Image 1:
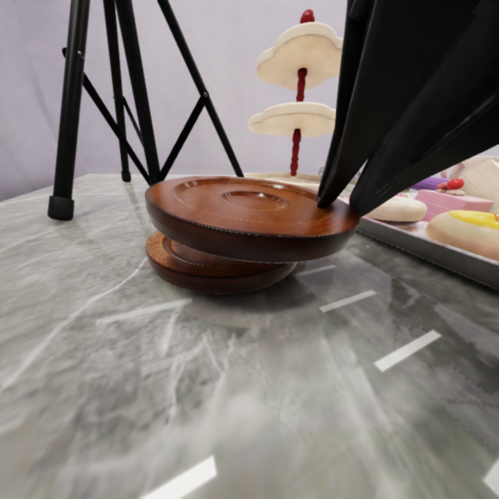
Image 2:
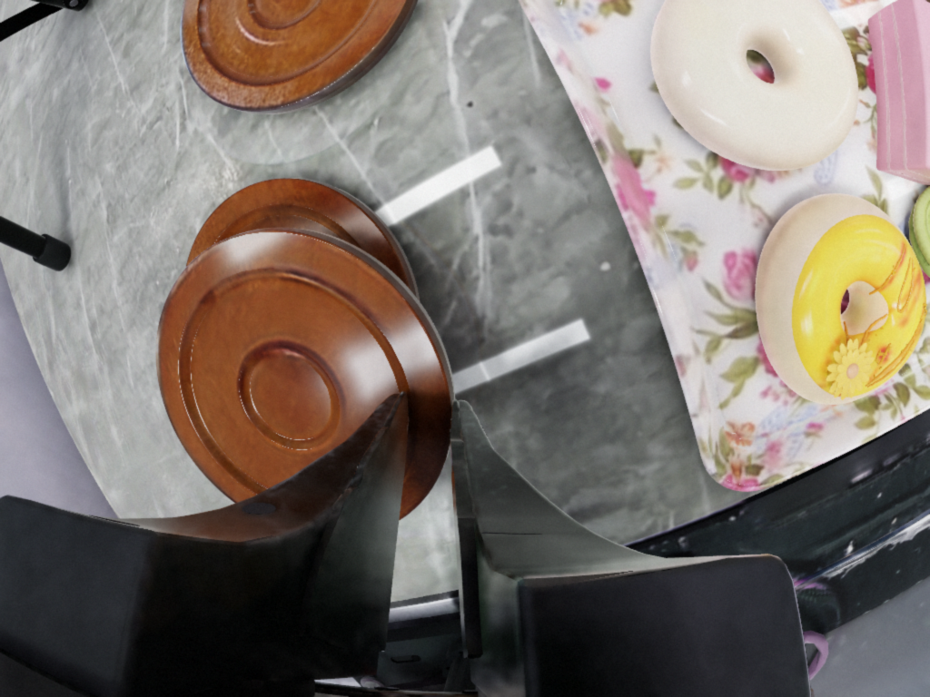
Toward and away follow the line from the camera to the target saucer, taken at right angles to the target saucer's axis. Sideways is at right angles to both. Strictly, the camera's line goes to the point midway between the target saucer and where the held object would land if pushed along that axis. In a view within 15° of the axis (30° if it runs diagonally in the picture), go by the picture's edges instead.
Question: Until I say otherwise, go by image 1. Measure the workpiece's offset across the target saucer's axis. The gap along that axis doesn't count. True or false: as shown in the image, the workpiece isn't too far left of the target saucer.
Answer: True
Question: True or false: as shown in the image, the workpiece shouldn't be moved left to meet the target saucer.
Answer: False
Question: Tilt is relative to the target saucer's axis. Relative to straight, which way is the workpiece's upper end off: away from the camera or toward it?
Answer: Its upper end is off toward the camera.
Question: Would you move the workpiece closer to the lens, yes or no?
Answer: No
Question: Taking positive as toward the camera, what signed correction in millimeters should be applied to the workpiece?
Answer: -20.9 mm
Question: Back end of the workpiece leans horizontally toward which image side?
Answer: Right
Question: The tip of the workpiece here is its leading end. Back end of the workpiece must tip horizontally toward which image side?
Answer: Left
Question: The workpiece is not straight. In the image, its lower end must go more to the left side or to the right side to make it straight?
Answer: right
